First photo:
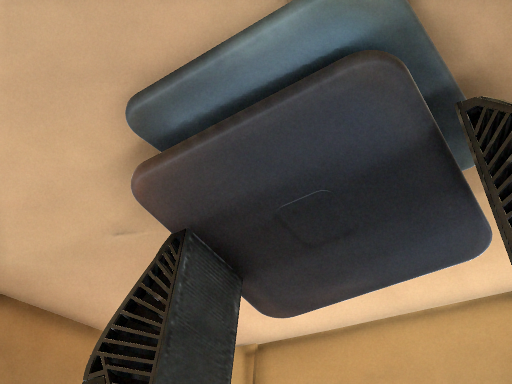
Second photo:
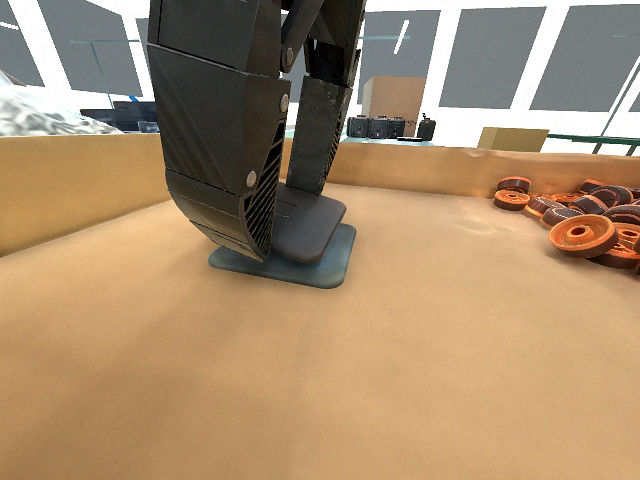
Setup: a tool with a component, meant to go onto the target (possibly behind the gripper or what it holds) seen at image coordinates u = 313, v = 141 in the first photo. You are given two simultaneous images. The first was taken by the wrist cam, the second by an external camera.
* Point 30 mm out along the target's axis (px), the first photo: [320, 241]
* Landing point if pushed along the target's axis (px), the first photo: [313, 168]
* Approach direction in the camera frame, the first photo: [0.01, -0.83, 0.56]
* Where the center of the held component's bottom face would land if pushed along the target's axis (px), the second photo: [280, 232]
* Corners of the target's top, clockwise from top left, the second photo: [198, 260], [263, 211], [358, 223], [341, 286]
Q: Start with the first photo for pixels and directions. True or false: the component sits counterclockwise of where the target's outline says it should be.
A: False.
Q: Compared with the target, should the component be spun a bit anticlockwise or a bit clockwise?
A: anticlockwise
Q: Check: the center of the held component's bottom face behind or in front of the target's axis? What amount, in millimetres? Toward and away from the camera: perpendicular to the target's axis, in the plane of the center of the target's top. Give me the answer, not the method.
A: 11.9 mm behind
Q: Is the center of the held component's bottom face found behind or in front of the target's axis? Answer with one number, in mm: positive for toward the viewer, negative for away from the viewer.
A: -11.9
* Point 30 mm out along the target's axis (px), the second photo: [291, 191]
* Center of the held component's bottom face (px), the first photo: [315, 211]
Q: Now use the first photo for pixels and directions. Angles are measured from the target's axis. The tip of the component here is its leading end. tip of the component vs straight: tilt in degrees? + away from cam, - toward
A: +12°
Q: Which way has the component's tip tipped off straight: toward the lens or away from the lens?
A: Away from the lens, by 12°.
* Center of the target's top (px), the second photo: [292, 238]
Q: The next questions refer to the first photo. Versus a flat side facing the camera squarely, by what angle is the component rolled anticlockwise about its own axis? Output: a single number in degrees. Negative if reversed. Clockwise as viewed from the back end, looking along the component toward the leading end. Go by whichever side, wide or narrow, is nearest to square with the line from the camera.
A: 27
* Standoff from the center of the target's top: 14.3 mm
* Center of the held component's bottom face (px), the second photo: [279, 211]
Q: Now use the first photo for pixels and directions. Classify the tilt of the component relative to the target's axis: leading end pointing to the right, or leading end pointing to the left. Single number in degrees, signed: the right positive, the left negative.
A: 0
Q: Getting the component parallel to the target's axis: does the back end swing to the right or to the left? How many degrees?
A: 0°
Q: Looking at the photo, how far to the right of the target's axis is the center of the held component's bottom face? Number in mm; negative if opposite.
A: -0.5
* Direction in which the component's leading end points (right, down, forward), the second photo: [-0.19, 0.80, 0.57]
